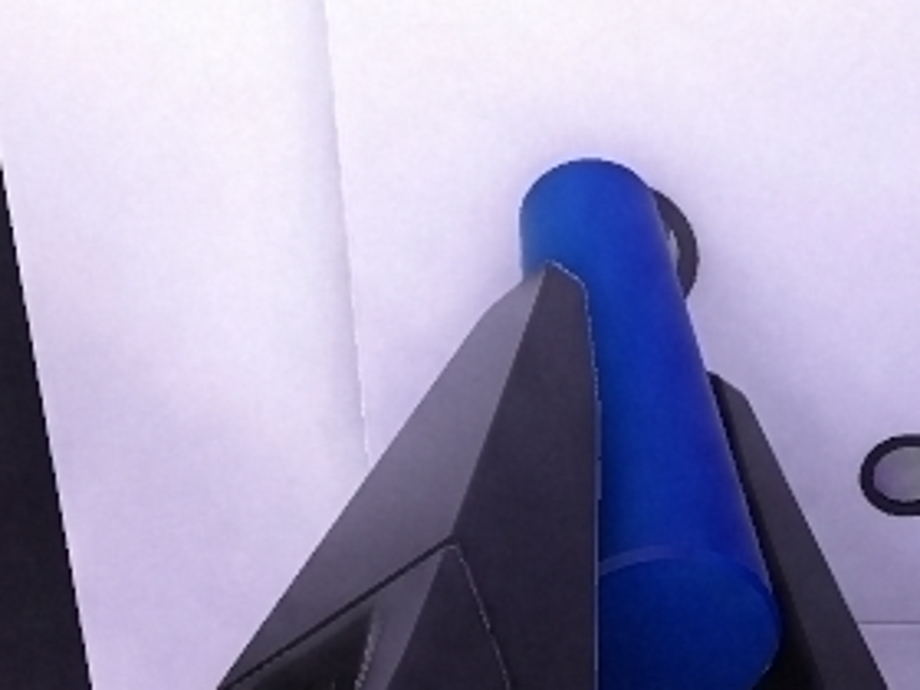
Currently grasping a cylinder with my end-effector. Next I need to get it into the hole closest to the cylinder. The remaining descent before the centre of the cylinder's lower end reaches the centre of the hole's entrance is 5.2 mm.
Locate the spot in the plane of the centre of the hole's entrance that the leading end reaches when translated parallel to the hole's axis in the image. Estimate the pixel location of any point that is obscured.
(585, 195)

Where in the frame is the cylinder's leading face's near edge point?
(581, 156)

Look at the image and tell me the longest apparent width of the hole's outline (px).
139 px

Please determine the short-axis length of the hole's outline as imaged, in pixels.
124 px

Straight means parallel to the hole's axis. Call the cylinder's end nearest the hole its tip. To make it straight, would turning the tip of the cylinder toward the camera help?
No

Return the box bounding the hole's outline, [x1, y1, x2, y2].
[540, 196, 678, 321]

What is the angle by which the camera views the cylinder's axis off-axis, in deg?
34°

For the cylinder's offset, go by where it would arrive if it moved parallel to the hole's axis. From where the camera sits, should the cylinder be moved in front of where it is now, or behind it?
behind

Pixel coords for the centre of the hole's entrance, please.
(609, 259)

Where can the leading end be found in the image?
(587, 217)

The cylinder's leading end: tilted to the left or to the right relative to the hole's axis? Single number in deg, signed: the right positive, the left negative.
-3

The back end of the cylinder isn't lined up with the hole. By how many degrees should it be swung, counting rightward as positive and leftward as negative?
-3°

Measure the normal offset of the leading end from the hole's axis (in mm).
9.2 mm
